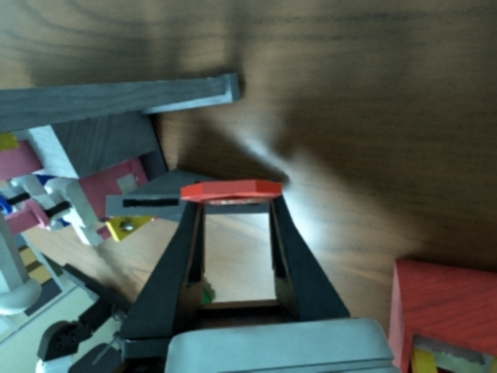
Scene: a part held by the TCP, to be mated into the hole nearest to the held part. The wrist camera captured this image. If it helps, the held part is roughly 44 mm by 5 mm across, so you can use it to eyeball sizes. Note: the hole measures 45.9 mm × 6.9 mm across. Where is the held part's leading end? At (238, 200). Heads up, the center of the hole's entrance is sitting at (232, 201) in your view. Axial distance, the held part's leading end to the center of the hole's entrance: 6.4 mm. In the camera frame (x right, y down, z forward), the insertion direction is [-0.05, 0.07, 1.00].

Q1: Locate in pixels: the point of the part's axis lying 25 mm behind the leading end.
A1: (237, 198)
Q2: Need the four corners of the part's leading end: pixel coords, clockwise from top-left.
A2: (212, 199), (265, 196), (265, 202), (212, 205)
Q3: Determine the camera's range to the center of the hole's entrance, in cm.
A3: 17.9 cm
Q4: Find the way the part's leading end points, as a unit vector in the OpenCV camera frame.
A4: [-0.01, 0.12, 0.99]
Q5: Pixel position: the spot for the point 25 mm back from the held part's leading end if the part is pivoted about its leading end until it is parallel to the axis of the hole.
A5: (239, 200)
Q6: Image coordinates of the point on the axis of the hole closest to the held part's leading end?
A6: (232, 201)
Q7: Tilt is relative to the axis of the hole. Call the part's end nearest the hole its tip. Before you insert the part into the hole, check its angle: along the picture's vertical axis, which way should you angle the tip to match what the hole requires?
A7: Up
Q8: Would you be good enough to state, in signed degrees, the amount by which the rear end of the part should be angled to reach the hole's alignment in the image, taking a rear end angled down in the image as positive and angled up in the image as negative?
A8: +3°
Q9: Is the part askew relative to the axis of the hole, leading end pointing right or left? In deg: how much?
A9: 3° right
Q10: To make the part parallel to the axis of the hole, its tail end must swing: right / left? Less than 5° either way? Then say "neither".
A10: neither
